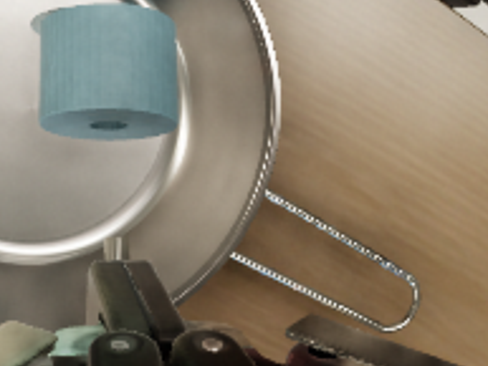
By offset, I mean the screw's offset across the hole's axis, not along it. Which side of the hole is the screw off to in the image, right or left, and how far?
Right, 2 mm
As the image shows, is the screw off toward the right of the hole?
Yes
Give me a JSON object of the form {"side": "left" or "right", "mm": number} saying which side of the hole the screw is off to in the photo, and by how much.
{"side": "right", "mm": 2}
